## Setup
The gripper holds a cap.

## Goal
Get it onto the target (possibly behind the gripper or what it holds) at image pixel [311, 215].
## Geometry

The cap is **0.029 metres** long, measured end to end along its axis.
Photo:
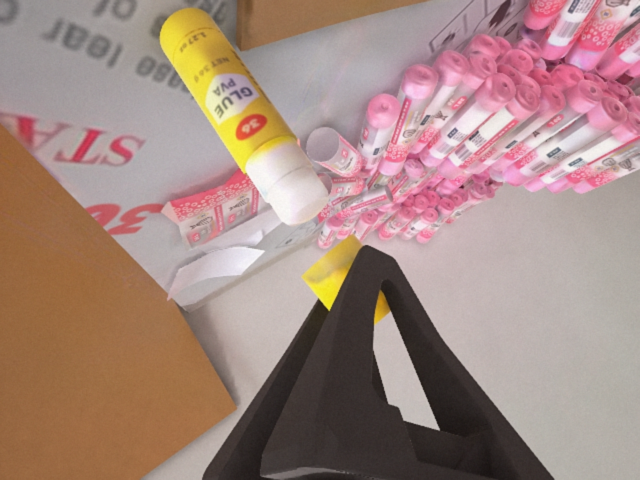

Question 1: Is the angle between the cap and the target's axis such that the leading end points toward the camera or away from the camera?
toward

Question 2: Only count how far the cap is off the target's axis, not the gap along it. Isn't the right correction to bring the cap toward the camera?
Yes

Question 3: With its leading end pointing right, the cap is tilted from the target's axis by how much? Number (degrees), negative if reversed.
-5

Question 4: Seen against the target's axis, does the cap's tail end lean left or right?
right

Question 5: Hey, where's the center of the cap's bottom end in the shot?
(327, 255)

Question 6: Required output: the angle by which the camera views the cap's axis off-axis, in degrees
87

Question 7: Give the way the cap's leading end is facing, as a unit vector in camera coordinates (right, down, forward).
[-0.64, -0.76, 0.10]

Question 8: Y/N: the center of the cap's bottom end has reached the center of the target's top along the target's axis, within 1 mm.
no

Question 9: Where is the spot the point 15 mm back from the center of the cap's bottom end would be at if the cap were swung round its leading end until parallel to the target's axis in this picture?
(349, 288)

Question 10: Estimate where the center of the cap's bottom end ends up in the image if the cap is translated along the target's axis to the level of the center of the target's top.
(305, 223)
